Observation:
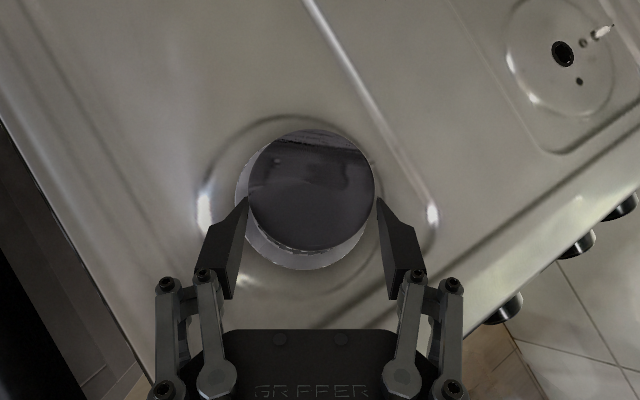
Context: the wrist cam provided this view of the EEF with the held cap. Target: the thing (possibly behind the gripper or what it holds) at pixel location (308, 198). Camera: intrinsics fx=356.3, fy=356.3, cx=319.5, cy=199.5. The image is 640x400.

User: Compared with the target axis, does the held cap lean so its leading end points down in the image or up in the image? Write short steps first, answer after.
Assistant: Leading end at [311, 188]
10 mm back along its center line: [311, 181]
If it were straight, that would be at [316, 184]
The difference has a component of 2.8 px up in the image
At about 1.85 px/mm, that's 2.8 / 1.85 = 1.5 mm
Its back end leans asin(1.5 / 10) = 9° that way, so its leading end points down in the image
Answer: down
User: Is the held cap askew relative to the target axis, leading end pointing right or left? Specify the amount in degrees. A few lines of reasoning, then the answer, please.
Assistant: Leading end at [311, 188]
10 mm back along its center line: [311, 181]
If it were straight, that would be at [316, 184]
The difference has a component of 4.4 px left
At about 1.84 px/mm, that's 4.4 / 1.84 = 2.4 mm
Its back end leans asin(2.4 / 10) = 14° that way, so its leading end points right
Answer: right, 14°
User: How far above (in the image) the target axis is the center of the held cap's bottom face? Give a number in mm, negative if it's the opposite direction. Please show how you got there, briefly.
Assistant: Leading end at [311, 188], target at [308, 198]
Gap along the axis ≈ 10.9 mm
Pushed straight on, it lands at [307, 192]
Its miss has a component of 6.1 px up in the image
Scale that way ≈ 1.68 px/mm
Offset = 6.1 / 1.68 = 3.6 mm
Answer: 3.6
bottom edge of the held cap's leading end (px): [311, 251]
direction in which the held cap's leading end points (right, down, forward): [-0.01, 0.32, 0.95]
